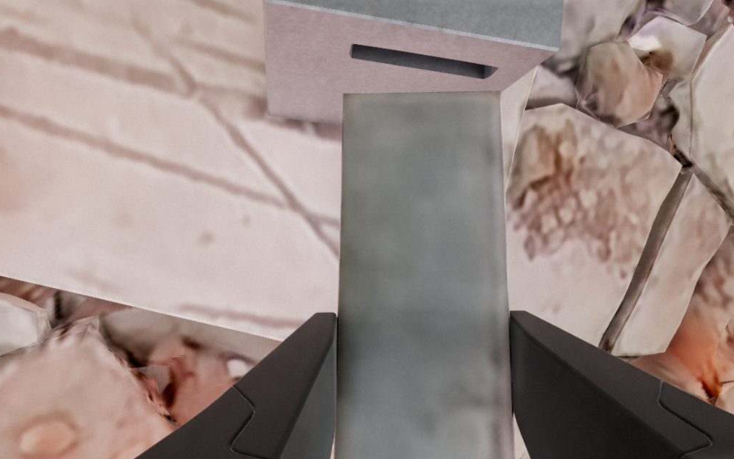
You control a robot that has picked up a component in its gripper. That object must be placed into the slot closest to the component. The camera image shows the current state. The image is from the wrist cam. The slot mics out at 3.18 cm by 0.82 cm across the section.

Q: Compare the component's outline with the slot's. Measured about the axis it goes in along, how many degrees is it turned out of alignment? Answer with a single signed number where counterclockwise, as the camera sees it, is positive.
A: +13 degrees
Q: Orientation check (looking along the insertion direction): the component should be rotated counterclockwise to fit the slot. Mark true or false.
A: False
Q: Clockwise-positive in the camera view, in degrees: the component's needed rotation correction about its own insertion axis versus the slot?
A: 13°
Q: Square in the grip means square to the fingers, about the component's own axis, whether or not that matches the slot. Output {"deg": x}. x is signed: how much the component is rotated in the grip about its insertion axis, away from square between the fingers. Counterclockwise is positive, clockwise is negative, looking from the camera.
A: {"deg": 5}
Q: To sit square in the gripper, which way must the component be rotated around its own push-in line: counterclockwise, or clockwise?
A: It must be rotated clockwise, by 5 degrees.
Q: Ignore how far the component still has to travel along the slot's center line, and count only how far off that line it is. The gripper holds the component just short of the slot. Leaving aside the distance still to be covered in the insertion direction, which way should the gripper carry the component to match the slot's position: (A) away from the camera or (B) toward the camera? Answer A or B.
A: A
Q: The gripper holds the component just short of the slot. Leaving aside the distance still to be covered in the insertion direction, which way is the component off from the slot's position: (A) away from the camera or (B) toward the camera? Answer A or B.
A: B
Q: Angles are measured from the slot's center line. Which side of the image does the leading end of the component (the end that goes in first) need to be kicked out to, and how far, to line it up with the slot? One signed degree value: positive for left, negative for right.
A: -6°
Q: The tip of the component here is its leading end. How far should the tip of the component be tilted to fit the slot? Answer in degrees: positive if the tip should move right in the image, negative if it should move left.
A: +6°
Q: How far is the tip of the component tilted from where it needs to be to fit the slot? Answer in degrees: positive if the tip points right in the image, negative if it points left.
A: -6°
